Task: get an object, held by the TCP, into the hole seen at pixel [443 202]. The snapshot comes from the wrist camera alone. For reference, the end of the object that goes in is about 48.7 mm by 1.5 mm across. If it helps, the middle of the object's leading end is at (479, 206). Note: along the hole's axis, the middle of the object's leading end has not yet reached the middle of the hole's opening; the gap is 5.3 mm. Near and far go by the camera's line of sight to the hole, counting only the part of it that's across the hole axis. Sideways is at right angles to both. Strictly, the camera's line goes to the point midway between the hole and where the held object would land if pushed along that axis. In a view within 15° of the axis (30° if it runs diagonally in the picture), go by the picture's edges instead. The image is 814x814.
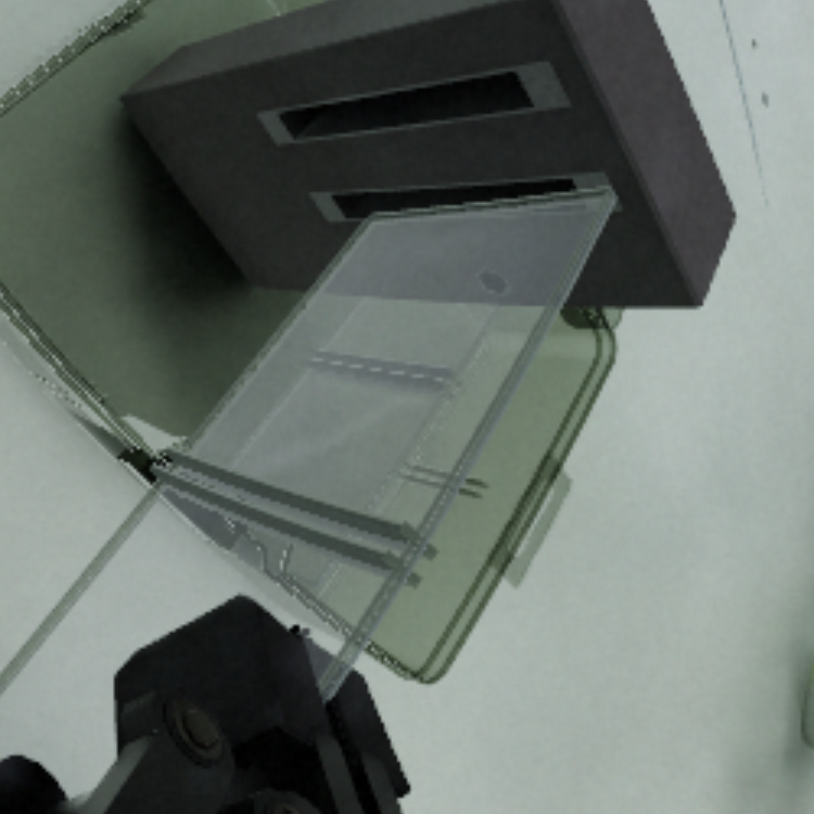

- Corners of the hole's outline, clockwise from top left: (329, 194), (571, 178), (587, 209), (346, 219)
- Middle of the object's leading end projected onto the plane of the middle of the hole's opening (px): (495, 184)
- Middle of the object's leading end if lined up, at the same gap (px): (427, 223)
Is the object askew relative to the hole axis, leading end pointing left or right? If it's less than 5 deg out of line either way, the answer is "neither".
neither
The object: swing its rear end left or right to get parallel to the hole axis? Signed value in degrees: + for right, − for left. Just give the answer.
-1
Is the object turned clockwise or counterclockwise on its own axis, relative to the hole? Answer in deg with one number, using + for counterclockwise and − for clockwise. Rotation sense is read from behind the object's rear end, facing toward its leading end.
3
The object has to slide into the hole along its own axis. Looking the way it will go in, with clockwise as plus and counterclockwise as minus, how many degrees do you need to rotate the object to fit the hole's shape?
+3°
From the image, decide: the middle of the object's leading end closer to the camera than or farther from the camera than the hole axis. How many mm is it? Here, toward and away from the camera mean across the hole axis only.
Closer, 12.0 mm
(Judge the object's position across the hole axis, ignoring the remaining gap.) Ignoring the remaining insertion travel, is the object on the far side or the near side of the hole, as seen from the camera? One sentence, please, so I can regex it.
It is on the near side.
